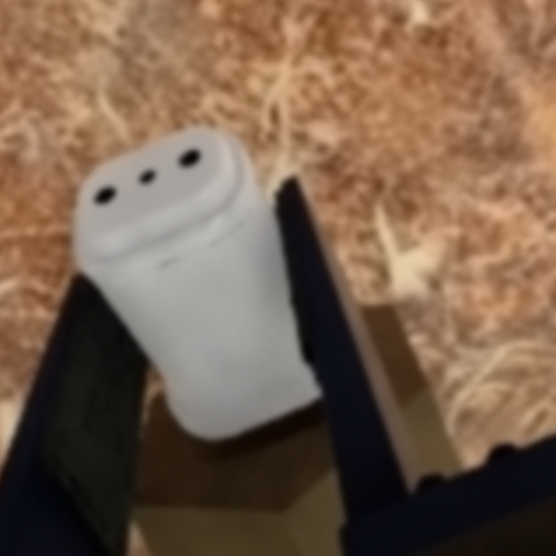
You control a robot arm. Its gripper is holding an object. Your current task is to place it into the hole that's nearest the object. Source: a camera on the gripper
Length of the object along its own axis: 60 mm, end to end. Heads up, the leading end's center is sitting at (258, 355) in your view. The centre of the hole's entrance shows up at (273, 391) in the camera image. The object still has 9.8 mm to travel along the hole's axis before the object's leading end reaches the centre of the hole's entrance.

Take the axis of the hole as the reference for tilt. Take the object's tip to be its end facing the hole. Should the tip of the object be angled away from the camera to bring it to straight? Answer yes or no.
no
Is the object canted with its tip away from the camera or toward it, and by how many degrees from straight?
Tip away from the camera, 24°
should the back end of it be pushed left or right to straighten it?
right
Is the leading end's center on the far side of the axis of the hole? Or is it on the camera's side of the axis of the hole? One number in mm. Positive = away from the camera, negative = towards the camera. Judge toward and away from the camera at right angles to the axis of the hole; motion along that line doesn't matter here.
0
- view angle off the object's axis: 40 degrees
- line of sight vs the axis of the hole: 61 degrees
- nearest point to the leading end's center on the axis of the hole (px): (257, 354)
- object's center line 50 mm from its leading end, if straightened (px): (176, 160)
